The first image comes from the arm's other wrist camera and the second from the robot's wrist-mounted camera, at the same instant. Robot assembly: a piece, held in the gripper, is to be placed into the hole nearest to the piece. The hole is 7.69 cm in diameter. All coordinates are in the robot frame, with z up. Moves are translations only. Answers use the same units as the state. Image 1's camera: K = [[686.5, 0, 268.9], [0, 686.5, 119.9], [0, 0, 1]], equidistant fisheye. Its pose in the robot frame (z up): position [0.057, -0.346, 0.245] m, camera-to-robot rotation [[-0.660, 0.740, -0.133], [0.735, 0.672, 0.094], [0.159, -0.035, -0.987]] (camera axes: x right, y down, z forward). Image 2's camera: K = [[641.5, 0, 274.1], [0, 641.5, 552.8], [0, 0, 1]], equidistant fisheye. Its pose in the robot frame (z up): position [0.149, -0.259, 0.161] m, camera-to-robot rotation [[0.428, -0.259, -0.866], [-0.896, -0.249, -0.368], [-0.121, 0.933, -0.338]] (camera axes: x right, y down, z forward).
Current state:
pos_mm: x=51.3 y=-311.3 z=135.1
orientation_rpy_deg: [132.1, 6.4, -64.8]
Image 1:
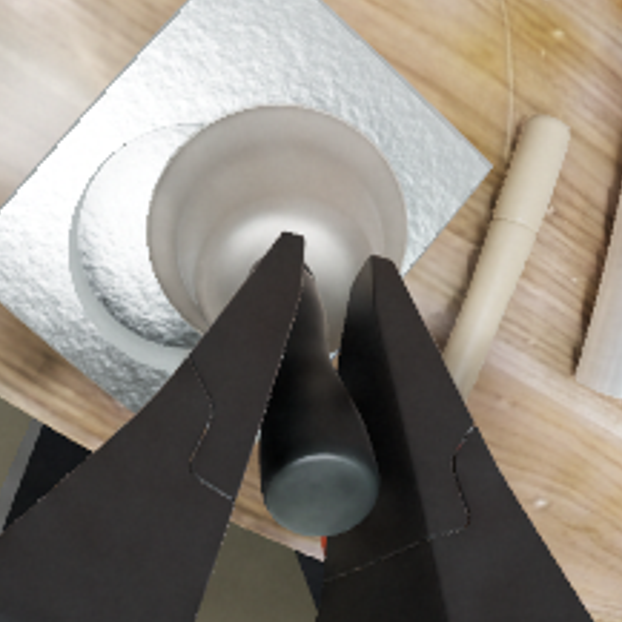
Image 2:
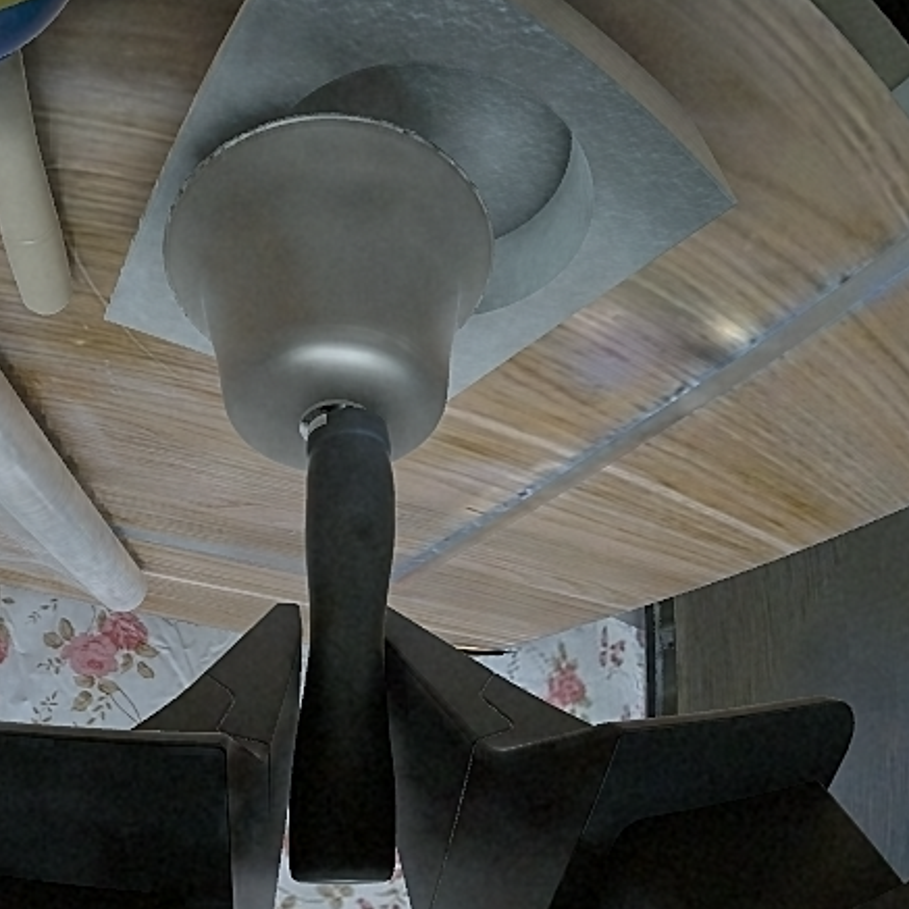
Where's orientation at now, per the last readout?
[132.1, 6.4, -64.8]
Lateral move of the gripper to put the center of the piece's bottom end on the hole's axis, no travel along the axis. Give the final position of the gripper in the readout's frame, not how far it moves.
x=71.3 y=-324.3 z=135.1
